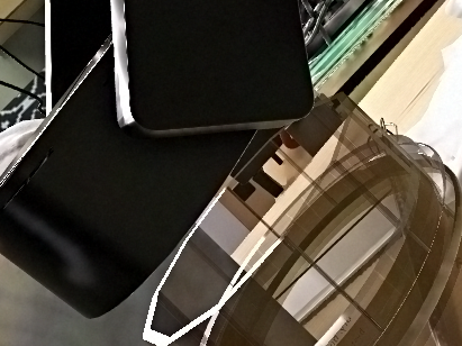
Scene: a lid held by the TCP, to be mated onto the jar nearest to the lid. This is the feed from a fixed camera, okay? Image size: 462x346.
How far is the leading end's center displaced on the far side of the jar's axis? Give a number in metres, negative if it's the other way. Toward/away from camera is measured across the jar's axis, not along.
0.000
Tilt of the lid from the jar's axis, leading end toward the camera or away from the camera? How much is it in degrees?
away, 3.7 degrees
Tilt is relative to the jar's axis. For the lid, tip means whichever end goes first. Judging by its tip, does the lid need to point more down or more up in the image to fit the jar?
down
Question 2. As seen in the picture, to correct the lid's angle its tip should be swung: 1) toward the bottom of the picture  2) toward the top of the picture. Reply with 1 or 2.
1
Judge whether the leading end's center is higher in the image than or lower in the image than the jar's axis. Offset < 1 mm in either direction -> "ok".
ok
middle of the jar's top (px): [249, 204]
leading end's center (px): [193, 149]
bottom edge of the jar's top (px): [141, 334]
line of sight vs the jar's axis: 76.1 degrees
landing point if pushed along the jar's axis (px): [249, 203]
